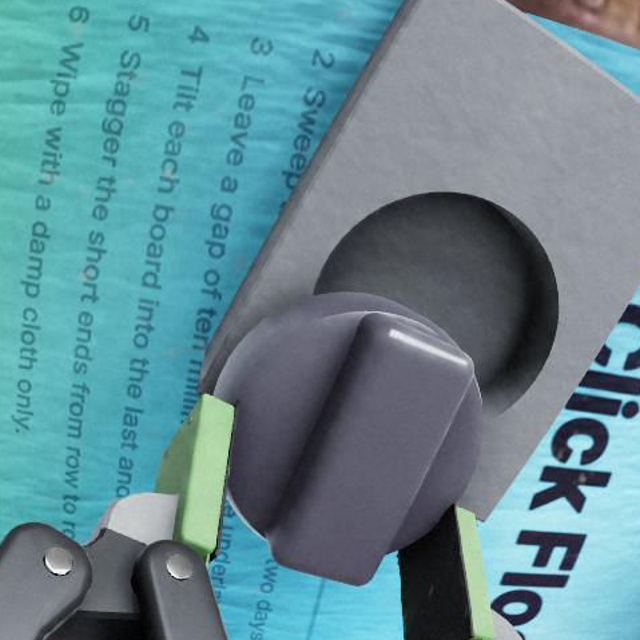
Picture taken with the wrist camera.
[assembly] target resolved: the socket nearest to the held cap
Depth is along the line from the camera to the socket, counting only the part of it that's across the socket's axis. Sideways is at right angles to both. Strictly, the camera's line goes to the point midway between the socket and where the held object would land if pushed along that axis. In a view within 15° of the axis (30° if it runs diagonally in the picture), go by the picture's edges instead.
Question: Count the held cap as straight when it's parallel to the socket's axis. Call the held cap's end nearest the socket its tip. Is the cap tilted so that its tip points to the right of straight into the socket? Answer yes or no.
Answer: no
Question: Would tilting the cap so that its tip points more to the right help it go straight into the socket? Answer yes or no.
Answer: yes
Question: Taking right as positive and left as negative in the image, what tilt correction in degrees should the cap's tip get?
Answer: 10°
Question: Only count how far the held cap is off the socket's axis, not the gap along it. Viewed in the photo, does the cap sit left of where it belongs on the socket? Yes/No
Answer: Yes
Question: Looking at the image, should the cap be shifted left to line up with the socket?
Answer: No
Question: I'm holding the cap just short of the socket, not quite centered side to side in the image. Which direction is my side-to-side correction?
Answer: Rightward.
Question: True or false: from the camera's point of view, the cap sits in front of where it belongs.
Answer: False
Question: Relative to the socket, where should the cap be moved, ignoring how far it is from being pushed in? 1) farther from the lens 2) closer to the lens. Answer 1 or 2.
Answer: 2
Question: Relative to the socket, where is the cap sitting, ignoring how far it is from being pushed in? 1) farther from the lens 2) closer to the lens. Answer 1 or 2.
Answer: 1
